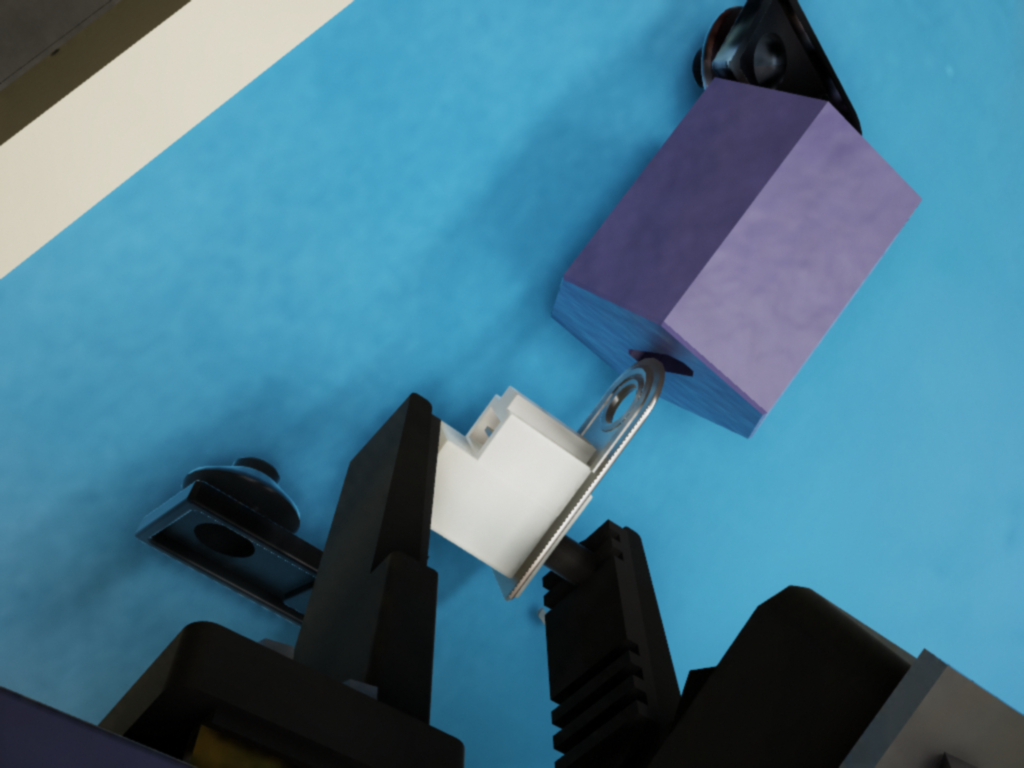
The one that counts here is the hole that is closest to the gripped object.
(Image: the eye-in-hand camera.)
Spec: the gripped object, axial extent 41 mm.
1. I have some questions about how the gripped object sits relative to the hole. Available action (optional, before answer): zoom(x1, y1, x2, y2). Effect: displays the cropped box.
zoom(420, 240, 840, 660)
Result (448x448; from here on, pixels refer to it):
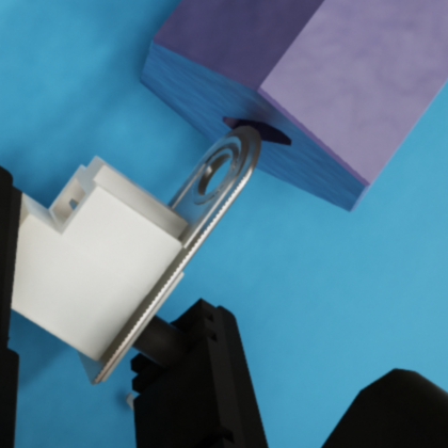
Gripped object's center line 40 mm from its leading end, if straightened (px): (80, 360)
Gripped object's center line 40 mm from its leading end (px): (85, 355)
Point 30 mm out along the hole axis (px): (128, 300)
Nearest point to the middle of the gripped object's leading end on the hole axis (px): (253, 132)
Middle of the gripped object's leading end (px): (253, 128)
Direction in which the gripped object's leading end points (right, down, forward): [0.59, -0.81, -0.07]

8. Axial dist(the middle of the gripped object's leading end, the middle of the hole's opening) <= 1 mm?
Yes

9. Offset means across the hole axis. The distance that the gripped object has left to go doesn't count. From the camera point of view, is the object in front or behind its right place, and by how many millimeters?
In front, 2.6 mm

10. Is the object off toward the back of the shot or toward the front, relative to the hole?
Toward the front
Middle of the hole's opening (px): (255, 130)
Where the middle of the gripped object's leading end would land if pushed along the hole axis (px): (255, 125)

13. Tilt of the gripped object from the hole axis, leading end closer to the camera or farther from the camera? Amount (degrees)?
Closer, 9°

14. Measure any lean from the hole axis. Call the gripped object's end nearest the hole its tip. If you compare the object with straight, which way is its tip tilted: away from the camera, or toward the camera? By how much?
Toward the camera, 9 degrees
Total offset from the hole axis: 2.6 mm
